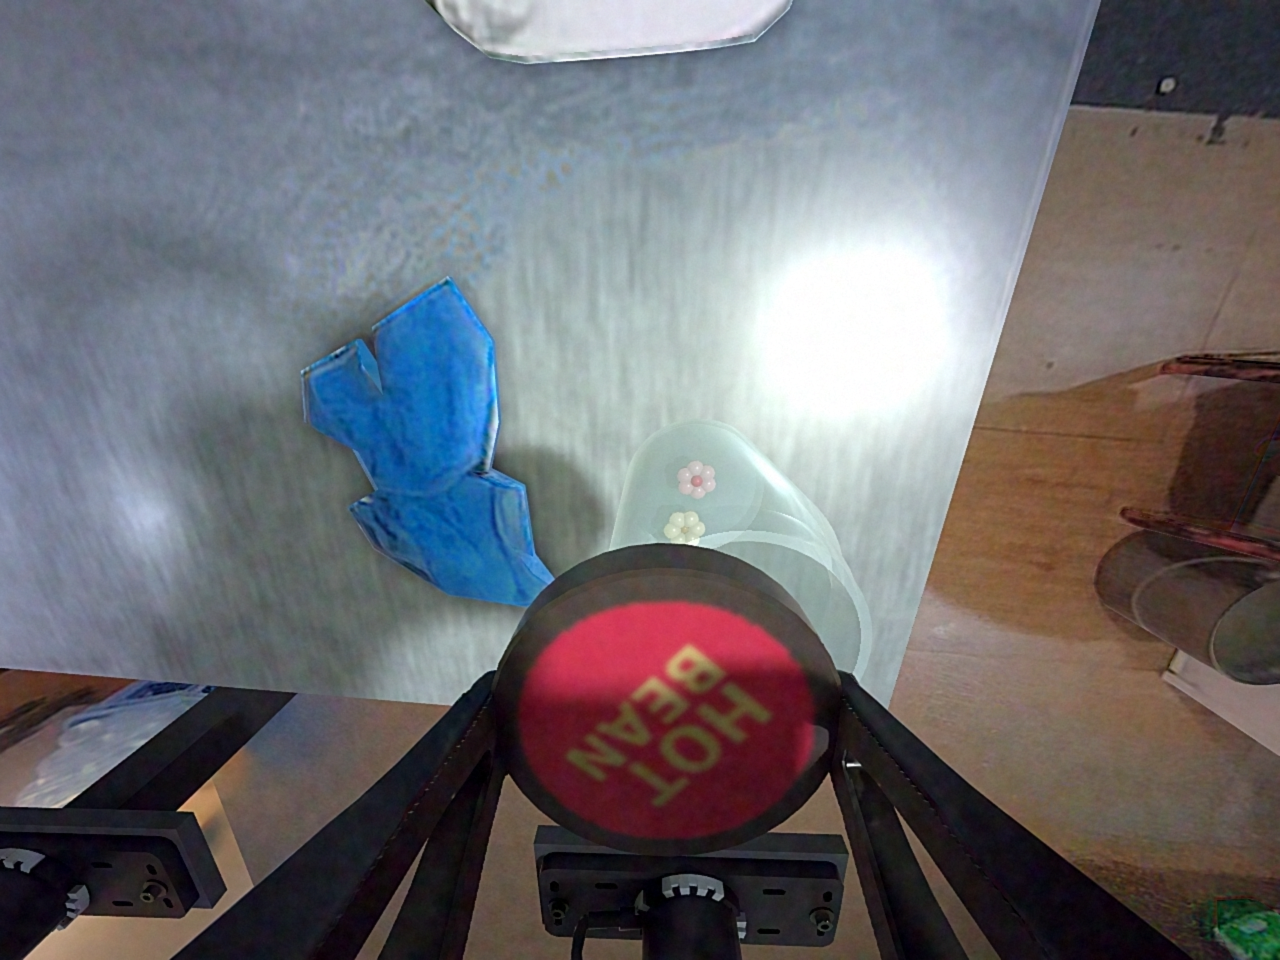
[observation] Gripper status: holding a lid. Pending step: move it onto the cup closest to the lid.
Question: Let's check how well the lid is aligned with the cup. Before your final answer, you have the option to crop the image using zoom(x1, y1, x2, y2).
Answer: zoom(240, 230, 970, 960)
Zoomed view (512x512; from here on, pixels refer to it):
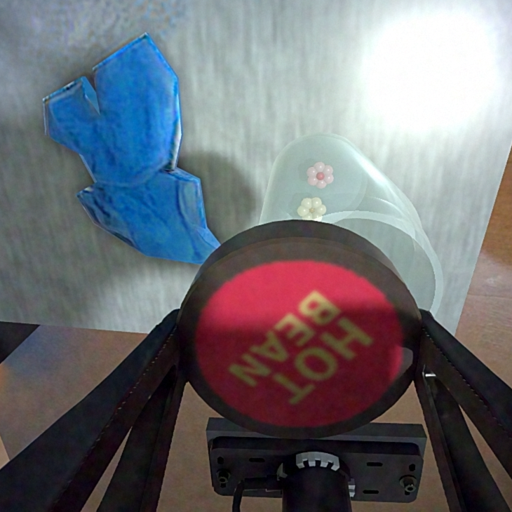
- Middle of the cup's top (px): (350, 293)
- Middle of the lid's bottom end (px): (297, 321)
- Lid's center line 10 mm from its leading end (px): (297, 346)
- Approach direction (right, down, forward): [0.04, -0.30, 0.95]
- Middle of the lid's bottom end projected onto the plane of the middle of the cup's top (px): (296, 308)
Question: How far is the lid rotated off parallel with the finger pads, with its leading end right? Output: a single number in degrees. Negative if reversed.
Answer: 0
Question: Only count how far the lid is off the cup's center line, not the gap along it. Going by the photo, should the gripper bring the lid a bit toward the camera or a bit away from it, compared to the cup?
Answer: A bit toward the camera, 4 mm.
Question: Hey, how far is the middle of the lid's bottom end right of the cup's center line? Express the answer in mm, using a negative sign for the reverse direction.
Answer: -19
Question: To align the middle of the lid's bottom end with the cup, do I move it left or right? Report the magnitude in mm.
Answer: Right, 19 mm
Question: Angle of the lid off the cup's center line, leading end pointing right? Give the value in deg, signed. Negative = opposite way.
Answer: -1
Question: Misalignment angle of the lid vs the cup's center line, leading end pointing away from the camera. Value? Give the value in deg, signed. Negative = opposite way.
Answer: 1
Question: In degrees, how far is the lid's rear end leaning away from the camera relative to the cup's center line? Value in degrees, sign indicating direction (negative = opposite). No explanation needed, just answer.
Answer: -1
